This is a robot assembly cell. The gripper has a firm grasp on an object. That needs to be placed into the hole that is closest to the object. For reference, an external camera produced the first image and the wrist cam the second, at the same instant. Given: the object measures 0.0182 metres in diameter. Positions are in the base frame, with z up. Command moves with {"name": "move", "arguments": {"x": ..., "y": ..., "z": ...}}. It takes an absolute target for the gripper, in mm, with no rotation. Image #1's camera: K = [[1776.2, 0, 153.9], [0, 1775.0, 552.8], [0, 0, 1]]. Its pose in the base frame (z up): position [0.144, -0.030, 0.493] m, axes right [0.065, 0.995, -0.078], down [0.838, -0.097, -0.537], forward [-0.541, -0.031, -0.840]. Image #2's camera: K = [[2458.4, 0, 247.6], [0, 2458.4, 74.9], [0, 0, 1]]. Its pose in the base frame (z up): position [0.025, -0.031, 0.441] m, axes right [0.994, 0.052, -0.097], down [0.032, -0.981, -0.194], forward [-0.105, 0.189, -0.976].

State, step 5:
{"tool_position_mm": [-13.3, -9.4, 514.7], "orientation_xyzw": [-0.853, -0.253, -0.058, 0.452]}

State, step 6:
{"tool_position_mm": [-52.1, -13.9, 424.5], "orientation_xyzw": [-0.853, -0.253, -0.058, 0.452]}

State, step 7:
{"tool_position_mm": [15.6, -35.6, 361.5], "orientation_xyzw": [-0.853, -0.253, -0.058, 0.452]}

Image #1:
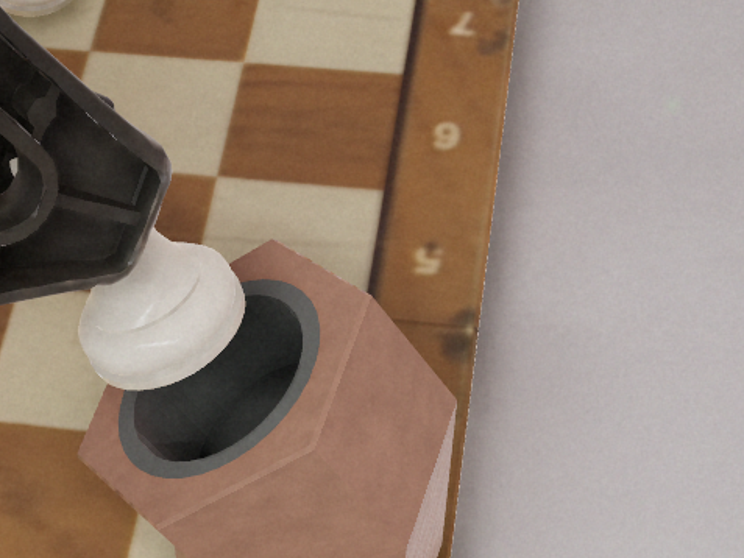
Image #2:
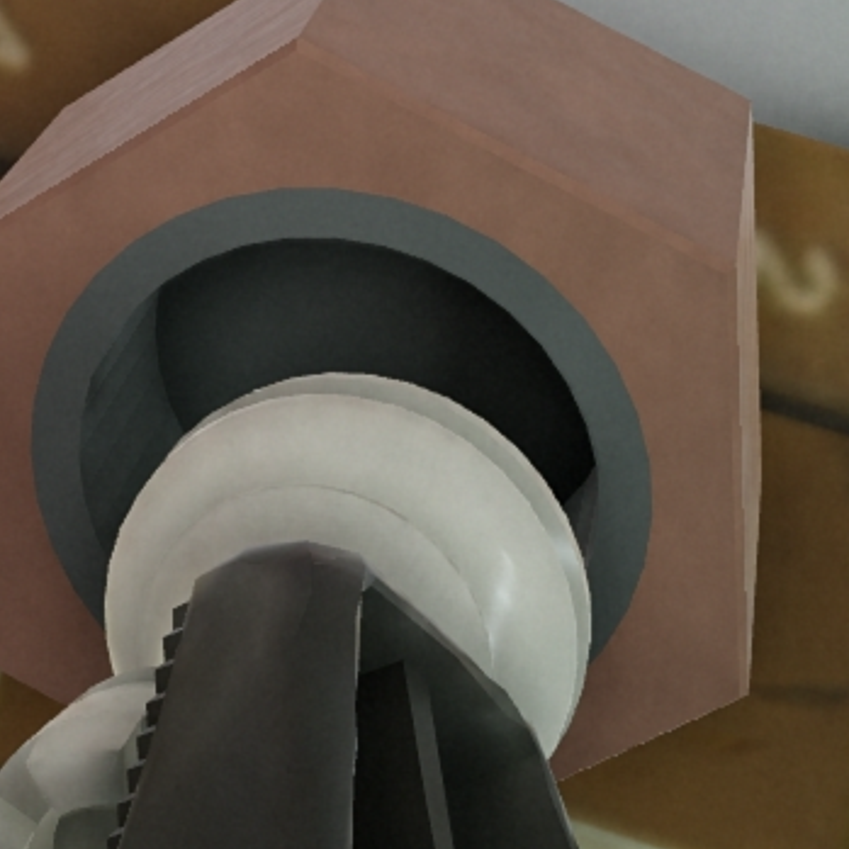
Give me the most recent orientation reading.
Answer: [-0.853, -0.253, -0.058, 0.452]
